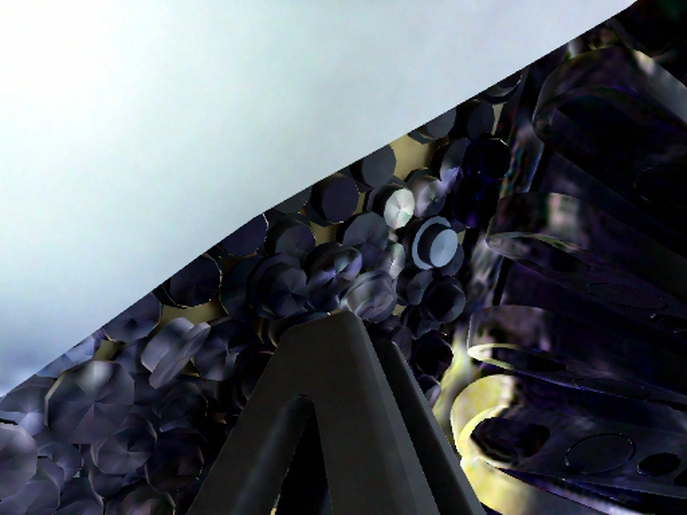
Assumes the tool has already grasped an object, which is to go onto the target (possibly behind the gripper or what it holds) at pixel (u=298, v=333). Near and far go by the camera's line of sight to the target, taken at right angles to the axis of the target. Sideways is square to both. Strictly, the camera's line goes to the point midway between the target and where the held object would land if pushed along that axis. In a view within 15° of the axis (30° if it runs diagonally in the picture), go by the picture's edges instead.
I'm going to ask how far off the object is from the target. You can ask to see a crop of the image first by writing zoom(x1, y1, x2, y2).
zoom(240, 240, 380, 380)
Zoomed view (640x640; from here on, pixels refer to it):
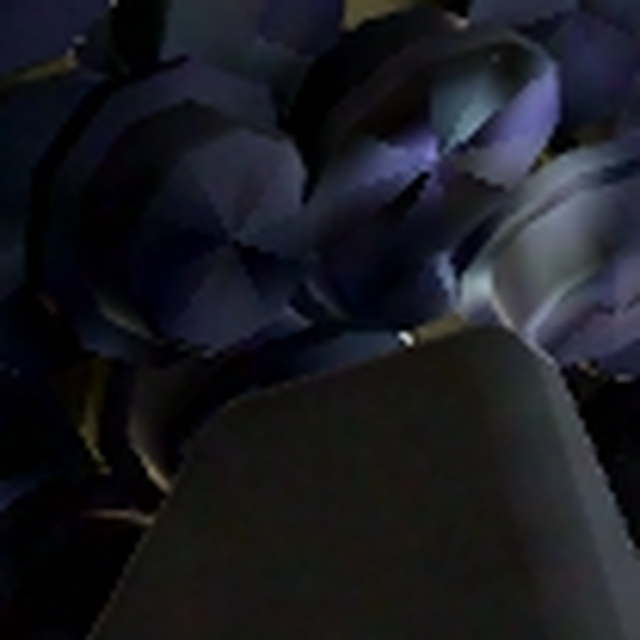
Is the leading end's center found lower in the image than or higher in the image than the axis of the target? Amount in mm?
0 mm
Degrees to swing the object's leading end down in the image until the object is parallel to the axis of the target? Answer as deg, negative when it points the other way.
2
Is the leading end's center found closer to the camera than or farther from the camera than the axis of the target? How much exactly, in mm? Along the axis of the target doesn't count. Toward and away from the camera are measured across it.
4 mm closer
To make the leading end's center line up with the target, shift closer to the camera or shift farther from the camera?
Farther
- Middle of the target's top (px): [266, 429]
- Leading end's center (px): [310, 459]
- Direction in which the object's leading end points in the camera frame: [-0.58, -0.37, 0.73]
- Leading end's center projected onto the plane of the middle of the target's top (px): [224, 387]
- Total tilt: 2 degrees
